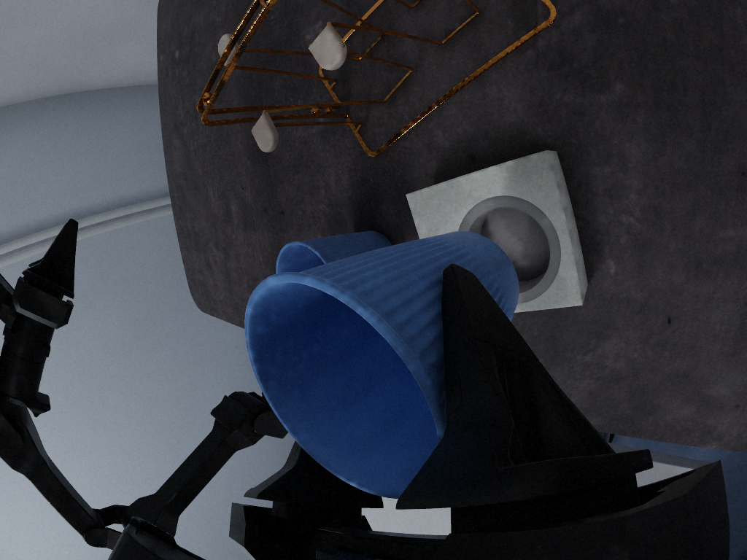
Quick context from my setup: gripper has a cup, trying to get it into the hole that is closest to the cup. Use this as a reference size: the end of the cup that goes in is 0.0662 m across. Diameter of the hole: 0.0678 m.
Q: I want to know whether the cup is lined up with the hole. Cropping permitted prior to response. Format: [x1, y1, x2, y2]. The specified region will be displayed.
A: [300, 90, 640, 430]
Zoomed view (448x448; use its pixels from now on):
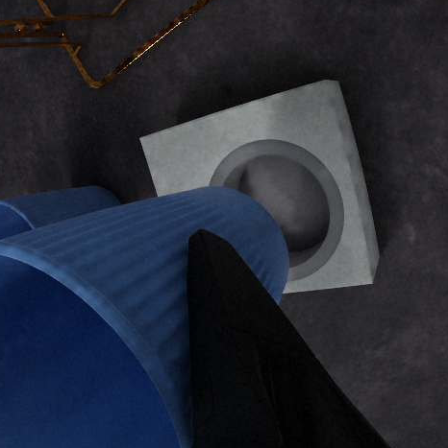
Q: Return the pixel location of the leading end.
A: [221, 255]
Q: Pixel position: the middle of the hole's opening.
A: [272, 213]
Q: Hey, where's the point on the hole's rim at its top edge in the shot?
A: [278, 154]
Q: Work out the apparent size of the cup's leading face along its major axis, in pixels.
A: 142 px
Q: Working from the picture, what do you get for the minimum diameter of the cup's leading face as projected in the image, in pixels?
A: 121 px
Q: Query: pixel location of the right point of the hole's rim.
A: [328, 226]
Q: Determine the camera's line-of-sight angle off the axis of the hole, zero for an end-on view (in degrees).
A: 22°
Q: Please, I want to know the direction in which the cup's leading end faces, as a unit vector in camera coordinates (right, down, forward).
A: [0.60, -0.33, 0.72]
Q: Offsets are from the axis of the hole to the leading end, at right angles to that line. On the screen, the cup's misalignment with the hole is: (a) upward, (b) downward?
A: (a) upward
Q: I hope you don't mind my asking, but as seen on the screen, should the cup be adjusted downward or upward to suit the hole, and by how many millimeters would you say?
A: Downward, 5.0 mm
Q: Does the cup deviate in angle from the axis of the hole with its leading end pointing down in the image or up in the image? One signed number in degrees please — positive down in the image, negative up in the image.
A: -2
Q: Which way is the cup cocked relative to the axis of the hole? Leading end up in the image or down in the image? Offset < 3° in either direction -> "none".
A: none
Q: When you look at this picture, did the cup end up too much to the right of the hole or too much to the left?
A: right
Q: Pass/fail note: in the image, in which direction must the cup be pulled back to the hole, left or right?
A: Left
